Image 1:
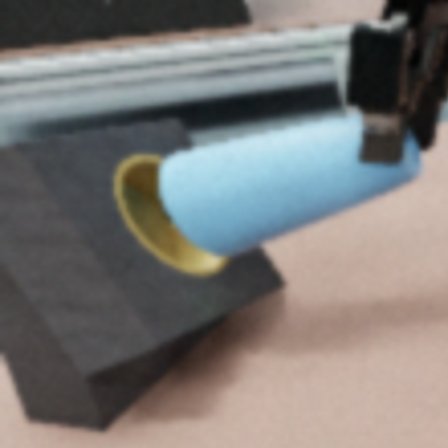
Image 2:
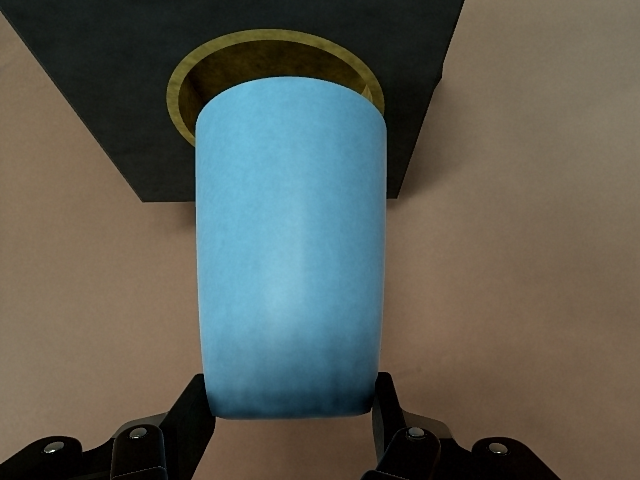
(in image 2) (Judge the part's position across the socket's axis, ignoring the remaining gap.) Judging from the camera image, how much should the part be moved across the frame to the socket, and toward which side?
6.3 mm toward the left
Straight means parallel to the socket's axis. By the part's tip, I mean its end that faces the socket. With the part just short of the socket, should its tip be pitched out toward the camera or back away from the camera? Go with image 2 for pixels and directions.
Back away from the camera
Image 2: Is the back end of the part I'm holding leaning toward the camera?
No.
